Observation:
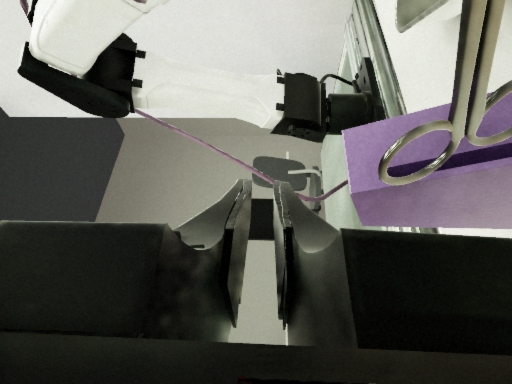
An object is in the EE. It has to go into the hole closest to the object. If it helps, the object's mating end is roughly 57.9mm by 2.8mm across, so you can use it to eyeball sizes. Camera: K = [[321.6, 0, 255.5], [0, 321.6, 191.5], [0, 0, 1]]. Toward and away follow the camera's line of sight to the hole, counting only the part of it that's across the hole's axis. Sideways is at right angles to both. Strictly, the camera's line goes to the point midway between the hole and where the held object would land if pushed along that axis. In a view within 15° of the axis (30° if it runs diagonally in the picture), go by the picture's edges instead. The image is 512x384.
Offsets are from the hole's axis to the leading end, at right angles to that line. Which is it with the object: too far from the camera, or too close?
Too close to the camera, 5 mm.
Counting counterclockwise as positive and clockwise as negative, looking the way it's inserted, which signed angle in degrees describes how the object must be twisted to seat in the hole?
-17.8°
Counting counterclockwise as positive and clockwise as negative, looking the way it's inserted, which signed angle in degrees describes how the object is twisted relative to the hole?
17.8°
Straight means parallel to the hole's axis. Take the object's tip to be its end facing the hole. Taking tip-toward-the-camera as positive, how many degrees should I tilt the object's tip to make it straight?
3.0 degrees
